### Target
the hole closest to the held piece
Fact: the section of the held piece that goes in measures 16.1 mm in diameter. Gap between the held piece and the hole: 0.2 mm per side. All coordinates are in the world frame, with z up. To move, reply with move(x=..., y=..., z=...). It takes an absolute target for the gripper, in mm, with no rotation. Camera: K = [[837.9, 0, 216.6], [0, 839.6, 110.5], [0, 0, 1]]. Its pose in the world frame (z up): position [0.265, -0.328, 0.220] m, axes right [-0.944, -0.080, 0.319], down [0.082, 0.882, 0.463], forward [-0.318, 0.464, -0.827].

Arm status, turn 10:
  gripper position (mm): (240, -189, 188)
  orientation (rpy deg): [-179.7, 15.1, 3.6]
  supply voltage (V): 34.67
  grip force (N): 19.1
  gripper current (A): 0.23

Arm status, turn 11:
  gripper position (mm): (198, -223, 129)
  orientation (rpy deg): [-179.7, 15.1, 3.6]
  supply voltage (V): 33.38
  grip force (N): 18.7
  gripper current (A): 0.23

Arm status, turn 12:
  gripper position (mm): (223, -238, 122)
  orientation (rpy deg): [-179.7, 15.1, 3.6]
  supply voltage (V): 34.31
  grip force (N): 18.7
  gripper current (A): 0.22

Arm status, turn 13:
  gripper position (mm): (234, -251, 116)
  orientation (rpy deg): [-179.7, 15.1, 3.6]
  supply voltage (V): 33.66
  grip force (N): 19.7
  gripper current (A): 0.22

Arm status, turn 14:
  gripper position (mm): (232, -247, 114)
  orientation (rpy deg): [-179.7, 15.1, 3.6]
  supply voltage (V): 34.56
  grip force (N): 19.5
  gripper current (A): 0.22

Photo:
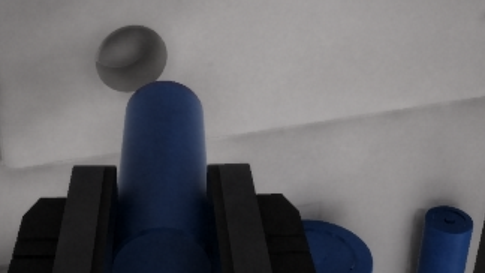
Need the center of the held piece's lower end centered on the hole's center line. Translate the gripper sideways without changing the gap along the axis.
move(x=232, y=-247, z=114)

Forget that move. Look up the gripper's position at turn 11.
(198, -223, 129)

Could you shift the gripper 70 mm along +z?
move(x=232, y=-247, z=184)
